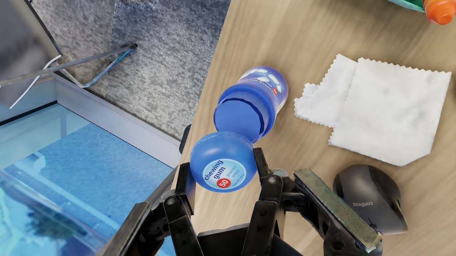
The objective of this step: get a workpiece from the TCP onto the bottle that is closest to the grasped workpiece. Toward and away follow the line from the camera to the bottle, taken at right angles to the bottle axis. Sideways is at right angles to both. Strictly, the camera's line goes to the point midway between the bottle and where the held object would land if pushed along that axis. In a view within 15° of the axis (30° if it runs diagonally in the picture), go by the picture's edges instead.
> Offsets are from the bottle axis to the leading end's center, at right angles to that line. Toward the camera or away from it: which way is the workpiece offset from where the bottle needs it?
Away

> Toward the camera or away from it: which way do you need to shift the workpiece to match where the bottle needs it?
Toward

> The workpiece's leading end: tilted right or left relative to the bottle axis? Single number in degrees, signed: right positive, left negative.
-24.0
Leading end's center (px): [223, 156]
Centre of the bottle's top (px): [236, 123]
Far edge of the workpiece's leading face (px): [209, 177]
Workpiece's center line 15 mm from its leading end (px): [224, 169]
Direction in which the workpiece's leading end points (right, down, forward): [-0.05, -0.57, 0.82]
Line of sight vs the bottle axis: 32.2 degrees
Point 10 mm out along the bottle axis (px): [233, 128]
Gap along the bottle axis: 26.8 mm
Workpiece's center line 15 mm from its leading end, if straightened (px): [216, 167]
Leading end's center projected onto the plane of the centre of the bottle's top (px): [234, 141]
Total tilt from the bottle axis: 24.7 degrees
